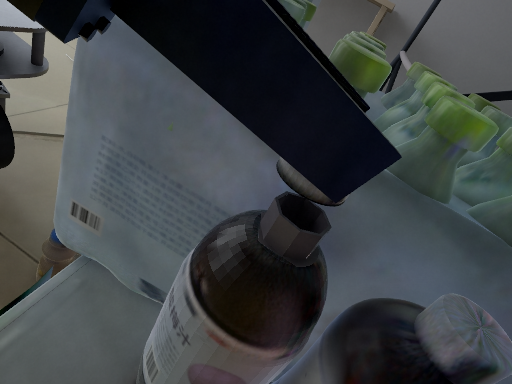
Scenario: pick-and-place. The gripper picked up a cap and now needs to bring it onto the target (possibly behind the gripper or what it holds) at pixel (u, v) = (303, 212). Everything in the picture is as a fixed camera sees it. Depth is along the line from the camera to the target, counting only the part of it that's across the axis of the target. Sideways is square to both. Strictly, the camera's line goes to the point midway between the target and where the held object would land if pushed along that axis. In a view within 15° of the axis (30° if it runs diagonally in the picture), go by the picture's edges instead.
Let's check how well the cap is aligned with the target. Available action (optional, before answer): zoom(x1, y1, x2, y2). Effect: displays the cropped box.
zoom(240, 140, 360, 260)
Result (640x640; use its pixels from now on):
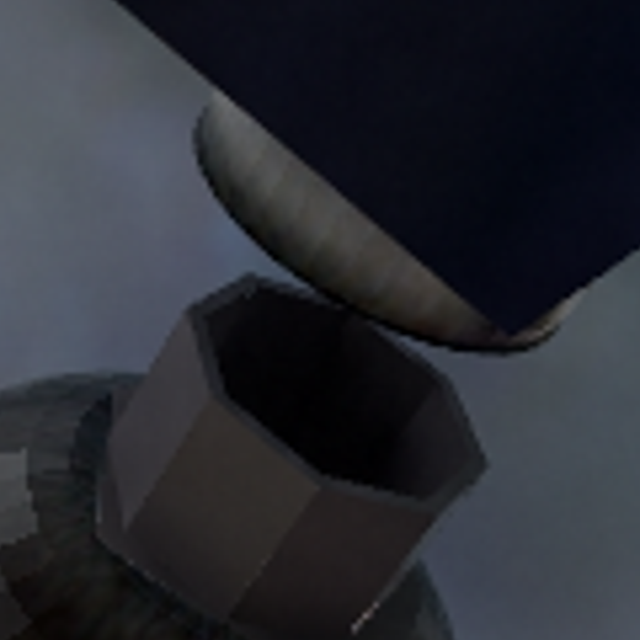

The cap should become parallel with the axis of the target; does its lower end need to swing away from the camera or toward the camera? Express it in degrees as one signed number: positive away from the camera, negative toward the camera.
-0.6

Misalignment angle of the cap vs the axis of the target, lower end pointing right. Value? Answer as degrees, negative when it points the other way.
1.1

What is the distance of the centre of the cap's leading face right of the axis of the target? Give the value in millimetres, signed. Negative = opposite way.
-4.7

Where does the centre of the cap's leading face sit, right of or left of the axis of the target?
left

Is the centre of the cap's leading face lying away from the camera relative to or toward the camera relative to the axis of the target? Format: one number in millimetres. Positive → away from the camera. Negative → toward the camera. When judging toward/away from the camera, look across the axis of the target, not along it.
6.0

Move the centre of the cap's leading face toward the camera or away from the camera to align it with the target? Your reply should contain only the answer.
toward

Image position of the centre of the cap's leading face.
[380, 213]

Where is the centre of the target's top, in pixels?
[338, 387]

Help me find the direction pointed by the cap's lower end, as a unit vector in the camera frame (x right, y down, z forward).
[-0.39, 0.75, 0.53]

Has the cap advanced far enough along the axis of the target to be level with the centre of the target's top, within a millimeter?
no

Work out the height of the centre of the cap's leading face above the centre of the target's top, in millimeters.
11.6

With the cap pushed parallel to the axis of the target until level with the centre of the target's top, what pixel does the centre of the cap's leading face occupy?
[309, 322]
